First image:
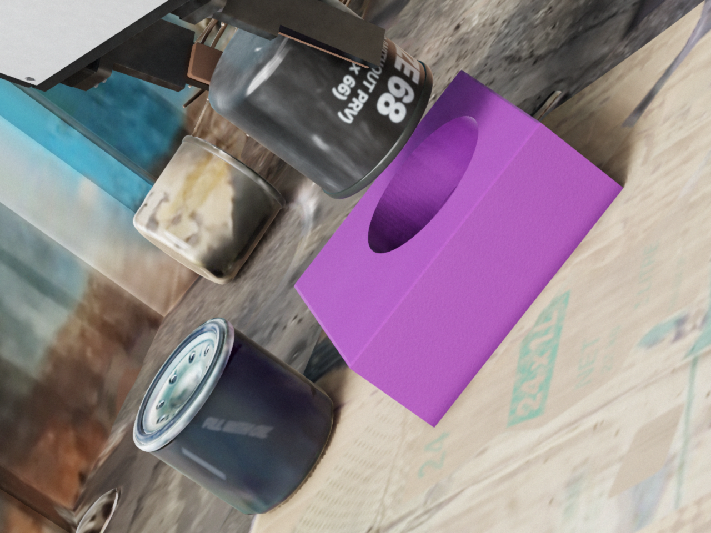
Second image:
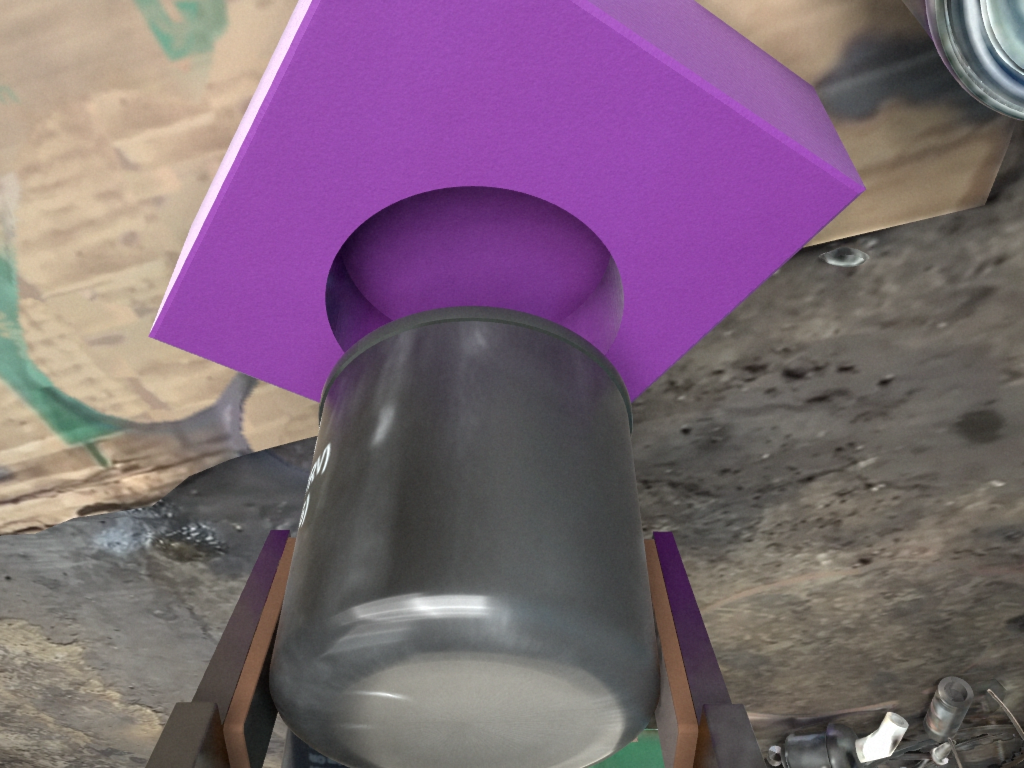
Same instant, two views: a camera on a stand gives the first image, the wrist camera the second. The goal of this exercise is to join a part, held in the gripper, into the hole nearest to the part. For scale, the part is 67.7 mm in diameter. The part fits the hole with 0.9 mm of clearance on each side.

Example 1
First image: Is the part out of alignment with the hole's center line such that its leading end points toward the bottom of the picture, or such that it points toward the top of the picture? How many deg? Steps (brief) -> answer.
Leading end at (381, 133)
50 mm back along its center line: (288, 64)
If it were straight, that would be at (288, 62)
The difference has a component of 1.4 px toward the bottom of the picture
At about 2.46 px/mm, that's 1.4 / 2.46 = 0.6 mm
Its rear end leans asin(0.6 / 50) = 1° that way, so its leading end points toward the top of the picture
=> 1° up
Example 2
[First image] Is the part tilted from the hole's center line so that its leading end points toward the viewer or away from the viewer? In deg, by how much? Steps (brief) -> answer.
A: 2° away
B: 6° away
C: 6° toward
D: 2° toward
Leading end at (381, 133)
50 mm back along its center line: (288, 64)
If it were straight, that would be at (288, 62)
The difference has a component of 0.9 px toward the viewer
At about 0.64 px/mm, that's 0.9 / 0.64 = 1.4 mm
Its rear end leans asin(1.4 / 50) = 2° that way, so its leading end points away from the viewer
=> A
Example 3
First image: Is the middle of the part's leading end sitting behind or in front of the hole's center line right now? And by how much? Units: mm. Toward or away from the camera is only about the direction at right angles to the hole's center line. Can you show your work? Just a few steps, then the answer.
The first image: leading end at (381, 133), hole at (422, 184)
The second image: leading end at (476, 418), hole at (475, 312)
Let g be the gap along the axis, d the offset away from the first image's camera, and s the offset downward in the first image
s ≈ -6.6 mm
In the first image it looks 26.1 mm out along the axis: 0.94 g + 0.35 d = 26.1
In the second image it looks 0.6 mm across the axis (right is positive): 0.87 d + 0.49 s = 0.6
Solving: g = 26.1 mm, d = 4.4 mm
=> 4.4 mm behind
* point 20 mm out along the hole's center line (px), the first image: (386, 156)
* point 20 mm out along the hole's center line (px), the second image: (474, 373)
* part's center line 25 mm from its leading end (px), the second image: (473, 510)
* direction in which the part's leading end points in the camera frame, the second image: [0.00, -0.71, 0.71]
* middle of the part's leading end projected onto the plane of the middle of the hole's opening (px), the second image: (477, 337)
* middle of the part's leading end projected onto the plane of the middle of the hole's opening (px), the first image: (428, 169)
